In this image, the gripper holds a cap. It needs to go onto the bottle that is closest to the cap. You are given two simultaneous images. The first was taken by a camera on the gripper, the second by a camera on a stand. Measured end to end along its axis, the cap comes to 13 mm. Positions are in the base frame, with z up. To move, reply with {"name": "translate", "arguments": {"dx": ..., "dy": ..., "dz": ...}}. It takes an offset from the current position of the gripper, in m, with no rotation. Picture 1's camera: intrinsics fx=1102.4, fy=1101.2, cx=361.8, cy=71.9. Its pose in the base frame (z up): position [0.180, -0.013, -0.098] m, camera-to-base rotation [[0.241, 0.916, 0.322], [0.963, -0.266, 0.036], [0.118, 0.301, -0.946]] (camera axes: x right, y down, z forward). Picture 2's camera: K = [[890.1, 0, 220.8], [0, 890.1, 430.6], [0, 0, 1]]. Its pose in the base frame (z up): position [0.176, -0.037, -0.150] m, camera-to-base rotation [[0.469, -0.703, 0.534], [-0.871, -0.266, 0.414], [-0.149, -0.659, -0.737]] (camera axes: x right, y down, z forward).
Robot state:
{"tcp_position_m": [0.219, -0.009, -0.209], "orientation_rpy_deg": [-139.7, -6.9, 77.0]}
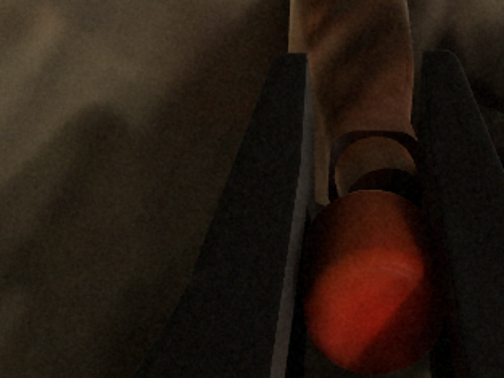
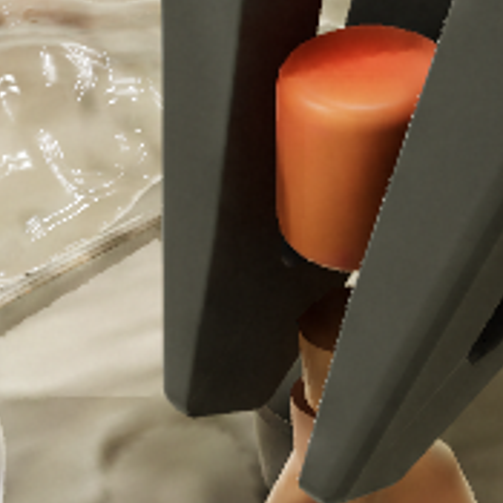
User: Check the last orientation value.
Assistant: [-139.7, -6.9, 77.0]
